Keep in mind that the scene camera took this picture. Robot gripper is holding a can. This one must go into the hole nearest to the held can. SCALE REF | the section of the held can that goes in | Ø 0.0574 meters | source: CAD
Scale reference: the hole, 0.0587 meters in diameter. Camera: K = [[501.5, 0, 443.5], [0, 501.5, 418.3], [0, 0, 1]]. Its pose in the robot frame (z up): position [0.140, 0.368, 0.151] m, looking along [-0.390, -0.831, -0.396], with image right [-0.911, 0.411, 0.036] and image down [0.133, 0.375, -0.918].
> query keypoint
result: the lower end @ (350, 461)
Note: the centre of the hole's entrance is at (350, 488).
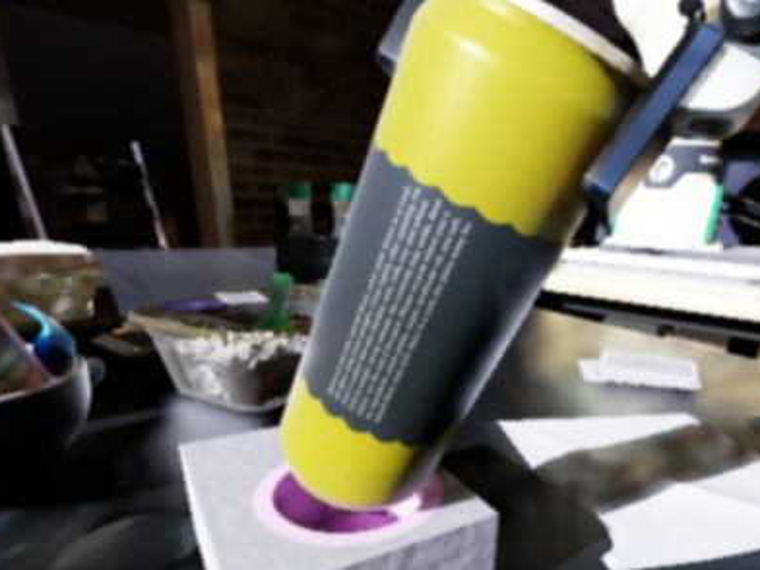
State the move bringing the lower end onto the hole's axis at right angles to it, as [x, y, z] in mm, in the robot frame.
[0.3, -0.7, 0.0]
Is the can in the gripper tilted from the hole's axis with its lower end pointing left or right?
left
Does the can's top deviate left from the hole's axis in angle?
no
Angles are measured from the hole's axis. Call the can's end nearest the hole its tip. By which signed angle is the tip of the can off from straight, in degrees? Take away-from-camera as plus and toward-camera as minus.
+17°
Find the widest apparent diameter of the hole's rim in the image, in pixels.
154
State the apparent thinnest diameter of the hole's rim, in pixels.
79
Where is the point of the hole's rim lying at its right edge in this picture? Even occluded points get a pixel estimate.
(425, 483)
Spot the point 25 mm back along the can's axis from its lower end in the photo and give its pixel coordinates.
(373, 413)
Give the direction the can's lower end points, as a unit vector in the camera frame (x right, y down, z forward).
[-0.42, 0.73, 0.54]
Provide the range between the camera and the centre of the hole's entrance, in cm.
20.2 cm
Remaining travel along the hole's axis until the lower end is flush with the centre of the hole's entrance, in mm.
12.1 mm
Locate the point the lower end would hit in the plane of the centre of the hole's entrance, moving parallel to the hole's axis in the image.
(352, 488)
